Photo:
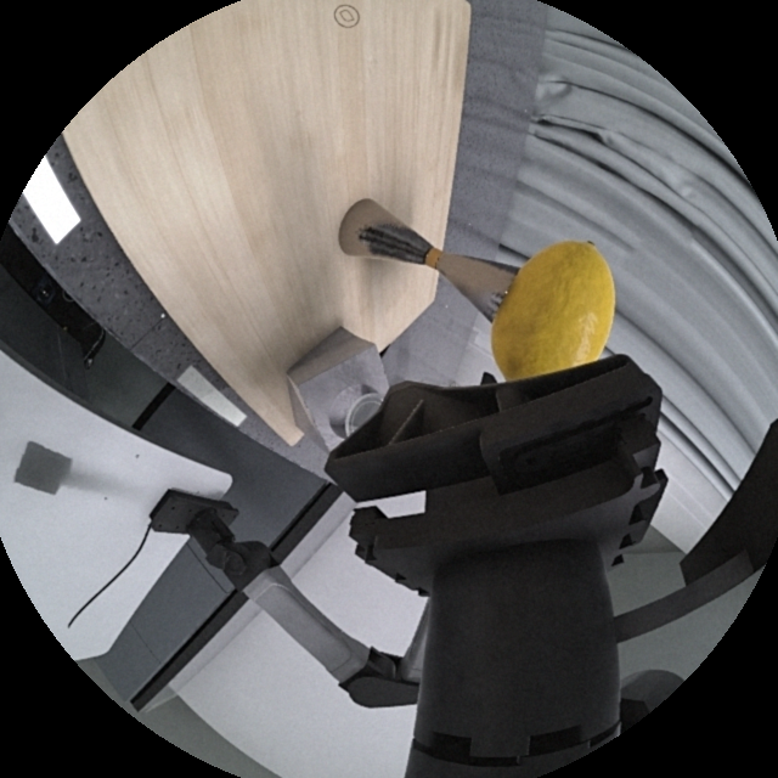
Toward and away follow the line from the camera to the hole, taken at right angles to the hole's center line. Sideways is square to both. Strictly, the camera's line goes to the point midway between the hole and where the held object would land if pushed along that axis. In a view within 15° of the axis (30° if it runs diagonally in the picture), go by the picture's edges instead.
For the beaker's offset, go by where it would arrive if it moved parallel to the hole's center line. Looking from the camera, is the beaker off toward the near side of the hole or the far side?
Near side
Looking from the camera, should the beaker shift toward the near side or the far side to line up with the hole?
Far side
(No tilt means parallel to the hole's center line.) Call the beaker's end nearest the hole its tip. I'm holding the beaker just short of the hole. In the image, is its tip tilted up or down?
Down
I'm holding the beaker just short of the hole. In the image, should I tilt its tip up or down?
Up
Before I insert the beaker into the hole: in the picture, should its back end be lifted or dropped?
Dropped
